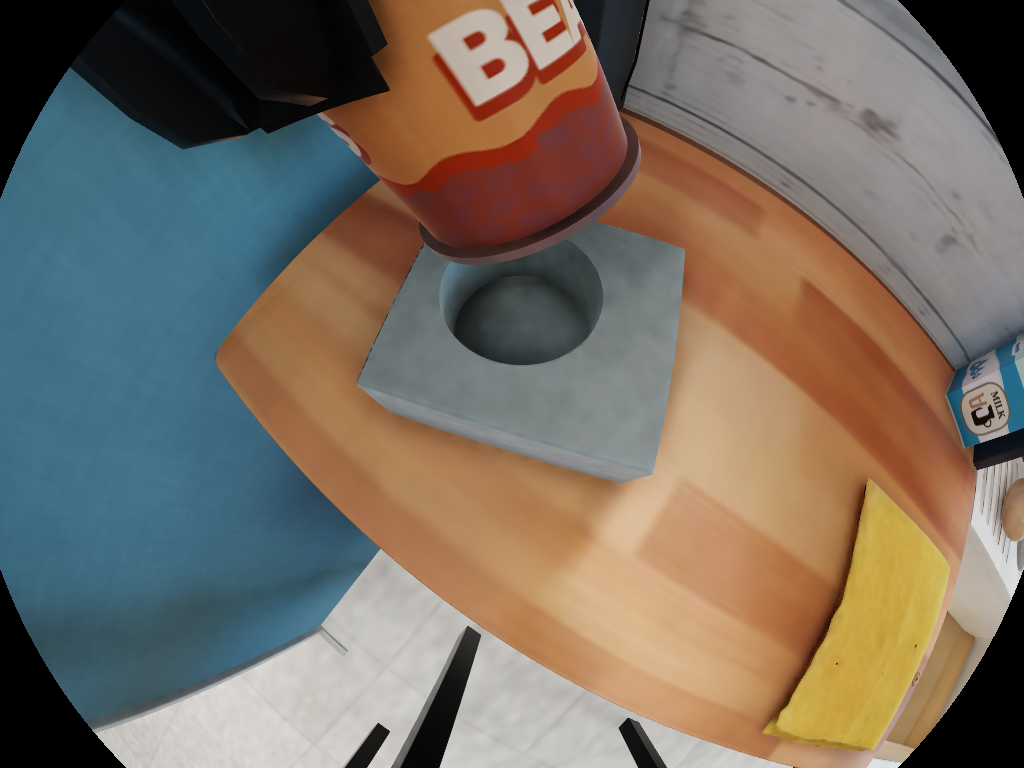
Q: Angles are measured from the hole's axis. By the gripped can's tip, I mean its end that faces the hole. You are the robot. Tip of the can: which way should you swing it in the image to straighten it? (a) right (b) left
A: b
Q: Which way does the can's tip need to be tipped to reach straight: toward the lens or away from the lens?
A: Away from the lens, by 5.4°.
